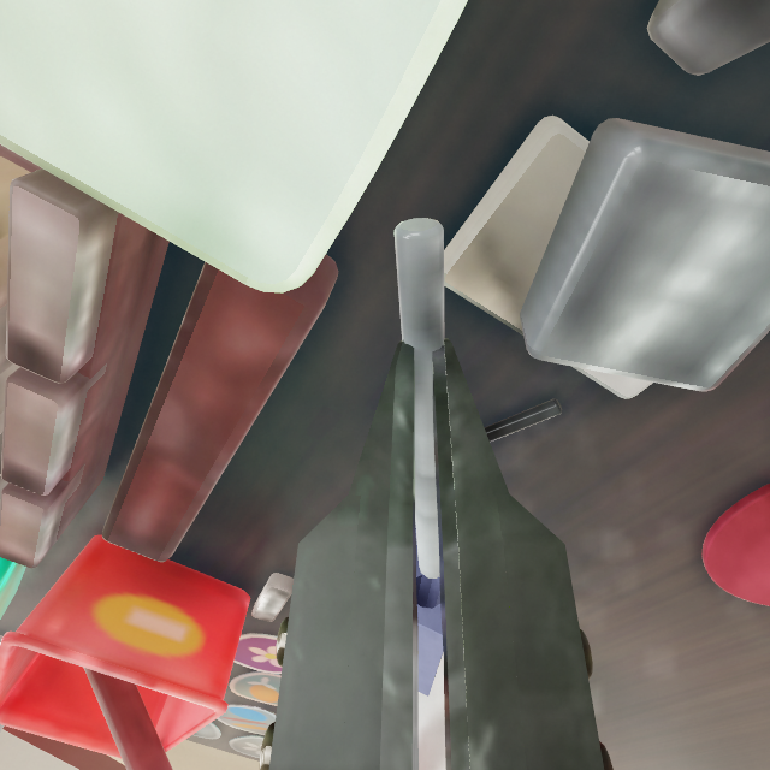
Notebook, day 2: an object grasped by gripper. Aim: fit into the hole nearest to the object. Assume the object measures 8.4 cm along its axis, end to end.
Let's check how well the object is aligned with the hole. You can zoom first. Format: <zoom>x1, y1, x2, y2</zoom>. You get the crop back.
<zoom>350, 450, 510, 610</zoom>
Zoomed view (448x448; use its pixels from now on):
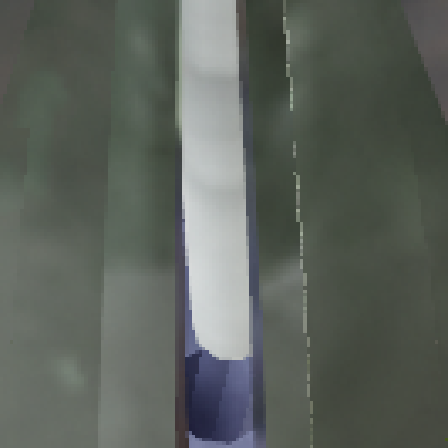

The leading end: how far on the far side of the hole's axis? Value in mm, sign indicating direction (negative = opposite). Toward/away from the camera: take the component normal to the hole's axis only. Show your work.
Leading end at (230, 329), hole at (215, 394)
Gap along the axis ≈ 14.3 mm
Pushed straight in, it lands at (212, 411)
Its miss has a component of 16.7 px closer to the camera
Scale that way ≈ 10.07 px/mm
Offset = 16.7 / 10.07 = 1.7 mm
Answer: -1.7
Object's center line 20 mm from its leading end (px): (225, 191)
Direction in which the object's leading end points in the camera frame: [0.09, 0.78, 0.62]
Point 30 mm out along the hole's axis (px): (258, 206)
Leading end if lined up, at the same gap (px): (234, 312)
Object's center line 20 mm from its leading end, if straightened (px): (262, 191)
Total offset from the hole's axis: 1.7 mm
